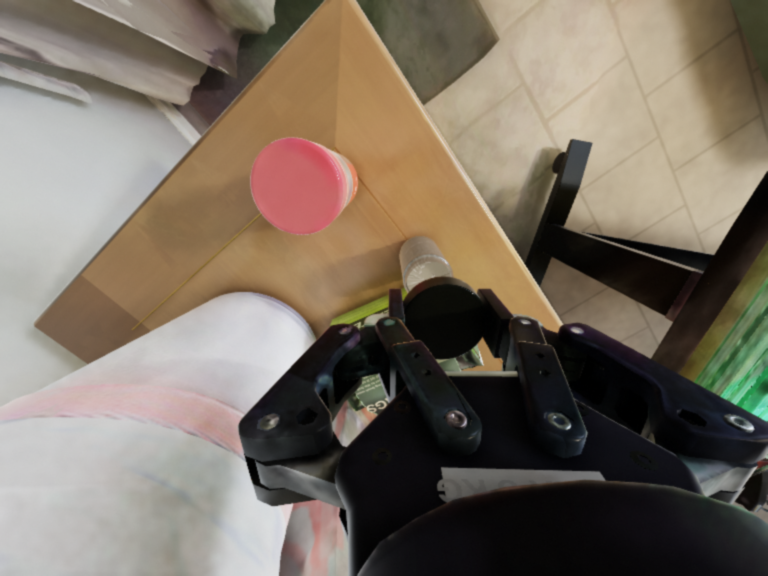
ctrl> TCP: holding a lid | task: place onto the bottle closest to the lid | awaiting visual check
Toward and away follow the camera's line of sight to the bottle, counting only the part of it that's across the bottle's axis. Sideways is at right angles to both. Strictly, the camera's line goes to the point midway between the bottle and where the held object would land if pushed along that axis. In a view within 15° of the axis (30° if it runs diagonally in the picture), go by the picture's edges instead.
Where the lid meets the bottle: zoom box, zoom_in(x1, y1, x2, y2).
zoom_in(330, 230, 540, 440)
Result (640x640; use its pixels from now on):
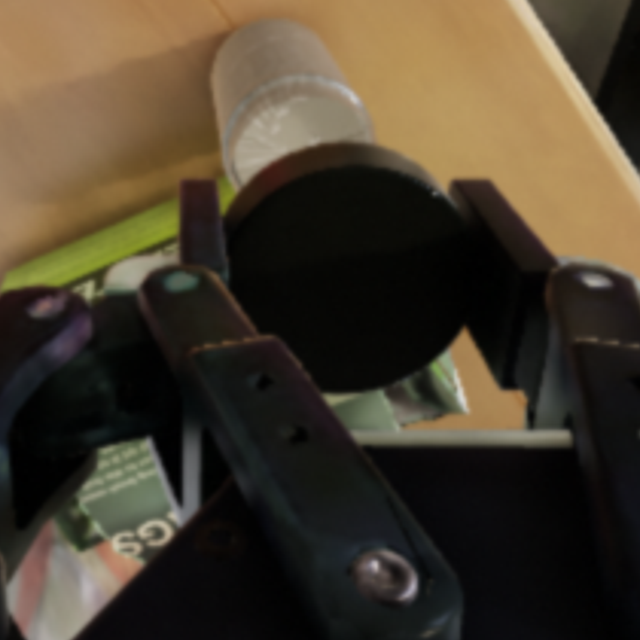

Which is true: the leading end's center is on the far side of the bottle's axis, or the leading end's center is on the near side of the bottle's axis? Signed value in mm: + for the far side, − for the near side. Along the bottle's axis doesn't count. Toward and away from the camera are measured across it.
-12.7

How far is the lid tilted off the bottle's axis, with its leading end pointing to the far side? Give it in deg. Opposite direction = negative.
0
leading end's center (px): [336, 255]
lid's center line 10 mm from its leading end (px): [346, 282]
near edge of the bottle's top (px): [277, 92]
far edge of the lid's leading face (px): [372, 352]
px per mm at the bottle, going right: 3.7
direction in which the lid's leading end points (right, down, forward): [0.01, -0.39, 0.92]
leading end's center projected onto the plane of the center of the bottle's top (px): [283, 112]
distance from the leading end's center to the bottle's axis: 12.7 mm
